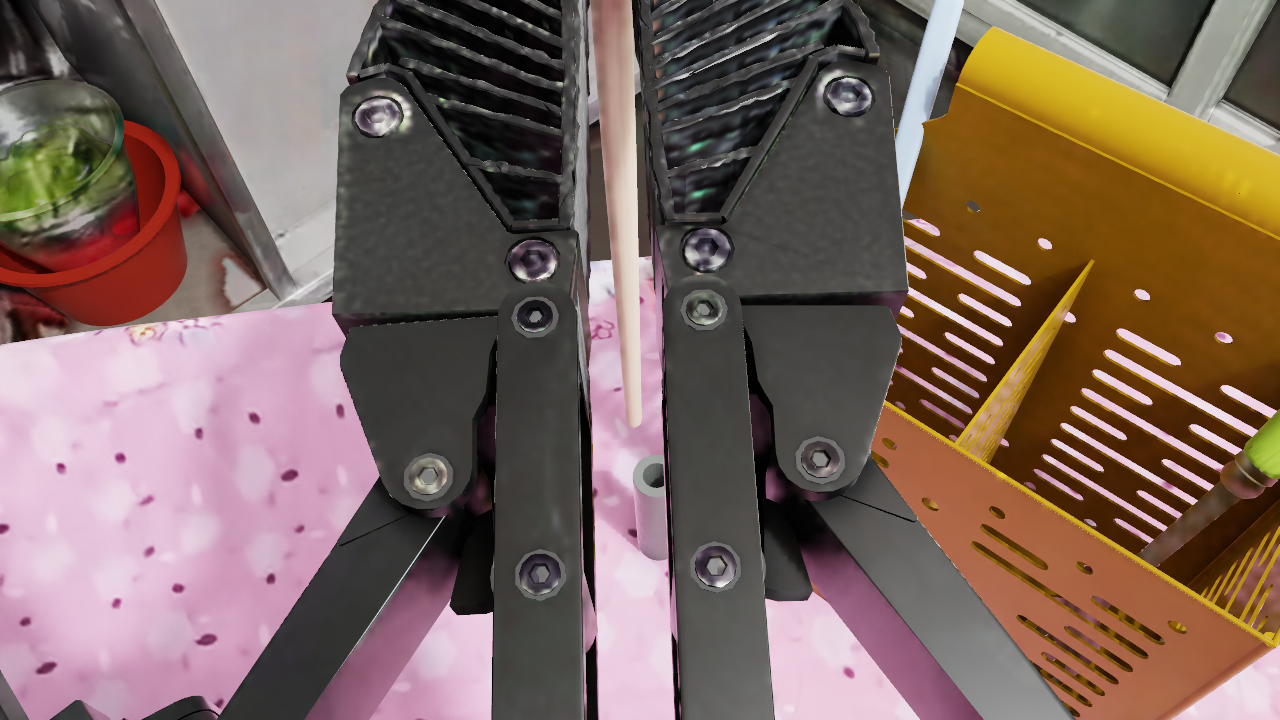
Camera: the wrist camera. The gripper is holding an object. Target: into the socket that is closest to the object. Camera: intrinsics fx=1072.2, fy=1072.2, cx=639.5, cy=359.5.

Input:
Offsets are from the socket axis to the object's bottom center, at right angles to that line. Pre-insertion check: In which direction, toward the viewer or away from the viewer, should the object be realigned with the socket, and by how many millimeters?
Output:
Toward the viewer, 2.0 mm
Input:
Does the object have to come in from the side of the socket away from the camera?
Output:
Yes
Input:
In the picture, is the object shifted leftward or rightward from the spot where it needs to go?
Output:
It's shifted leftward.
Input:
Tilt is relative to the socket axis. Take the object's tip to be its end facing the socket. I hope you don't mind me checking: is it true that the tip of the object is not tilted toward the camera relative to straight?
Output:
Yes
